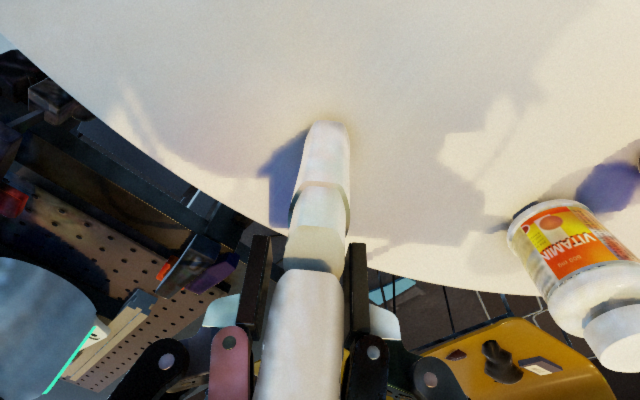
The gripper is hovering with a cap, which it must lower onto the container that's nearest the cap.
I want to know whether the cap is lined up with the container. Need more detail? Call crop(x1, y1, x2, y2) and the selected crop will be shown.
crop(160, 100, 460, 400)
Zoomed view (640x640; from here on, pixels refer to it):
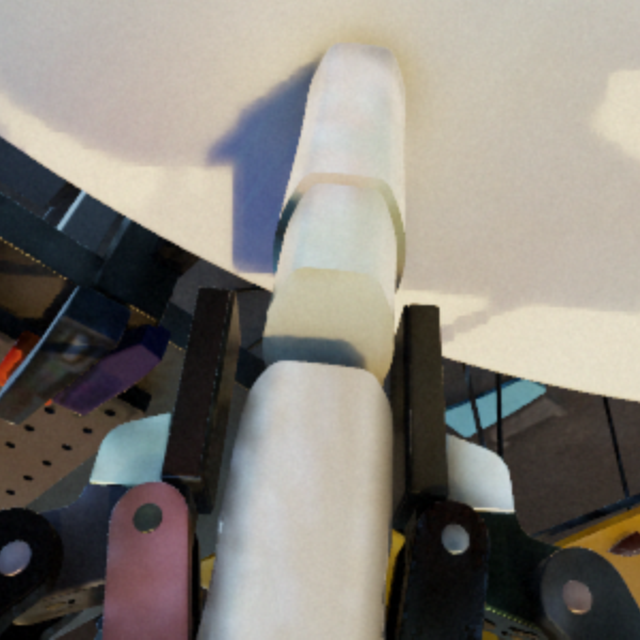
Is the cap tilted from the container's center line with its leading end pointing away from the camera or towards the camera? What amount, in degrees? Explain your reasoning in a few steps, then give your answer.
Leading end at (316, 426)
30 mm back along its center line: (296, 599)
If it were straight, that would be at (298, 587)
The difference has a component of 14.7 px away from the camera
At about 2.95 px/mm, that's 14.7 / 2.95 = 5.0 mm
Its back end leans asin(5.0 / 30) = 10° that way, so its leading end points towards the camera
Answer: 10 degrees towards
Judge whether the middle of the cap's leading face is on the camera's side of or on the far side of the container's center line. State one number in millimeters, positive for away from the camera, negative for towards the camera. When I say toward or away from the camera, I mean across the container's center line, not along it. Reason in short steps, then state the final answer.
Leading end at (316, 426), container at (328, 350)
Gap along the axis ≈ 5.4 mm
Pushed straight on, it lands at (319, 403)
Its miss has a component of 54.0 px away from the camera
Scale that way ≈ 3.43 px/mm
Offset = 54.0 / 3.43 = 15.7 mm
Answer: 15.7
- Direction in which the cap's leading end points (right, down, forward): [0.08, -0.70, 0.70]
